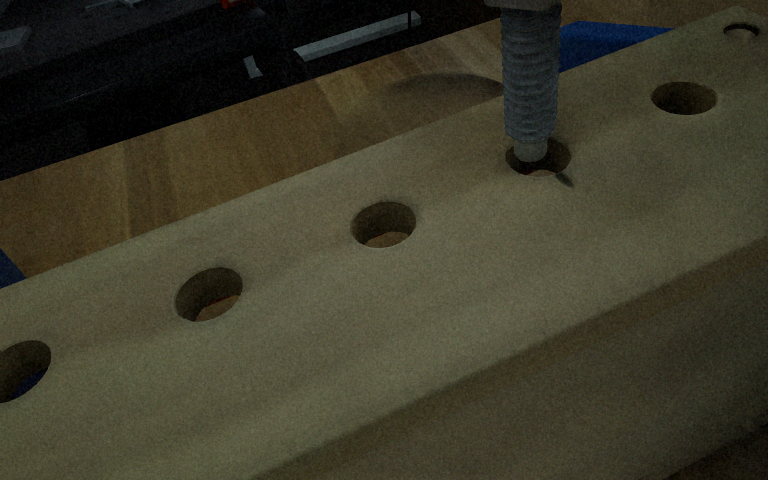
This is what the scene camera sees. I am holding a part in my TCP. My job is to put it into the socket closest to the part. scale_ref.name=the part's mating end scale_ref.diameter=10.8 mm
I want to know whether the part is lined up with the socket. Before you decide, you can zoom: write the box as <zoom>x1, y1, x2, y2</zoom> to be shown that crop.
<zoom>370, 0, 670, 300</zoom>
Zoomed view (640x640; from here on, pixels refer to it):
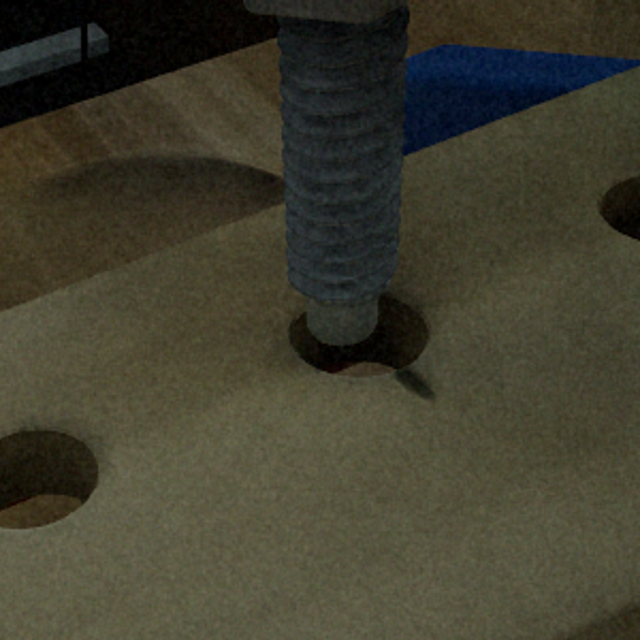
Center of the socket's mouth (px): (359, 332)
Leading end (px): (342, 324)
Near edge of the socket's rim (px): (358, 375)
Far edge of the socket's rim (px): (360, 291)
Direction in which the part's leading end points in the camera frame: [0.19, 0.61, 0.77]
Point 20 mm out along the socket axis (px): (366, 171)
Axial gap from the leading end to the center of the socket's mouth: 2.6 mm
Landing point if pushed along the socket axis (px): (341, 343)
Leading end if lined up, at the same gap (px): (360, 313)
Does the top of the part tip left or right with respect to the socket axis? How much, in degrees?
1 degree left
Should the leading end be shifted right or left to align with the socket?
Right
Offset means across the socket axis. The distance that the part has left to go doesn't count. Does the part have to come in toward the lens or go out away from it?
out
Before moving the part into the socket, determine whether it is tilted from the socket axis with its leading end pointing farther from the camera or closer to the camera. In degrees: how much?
5 degrees farther
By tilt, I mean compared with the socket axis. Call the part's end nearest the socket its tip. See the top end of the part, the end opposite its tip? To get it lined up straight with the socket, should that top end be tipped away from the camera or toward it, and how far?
Away from the camera, 5 degrees.
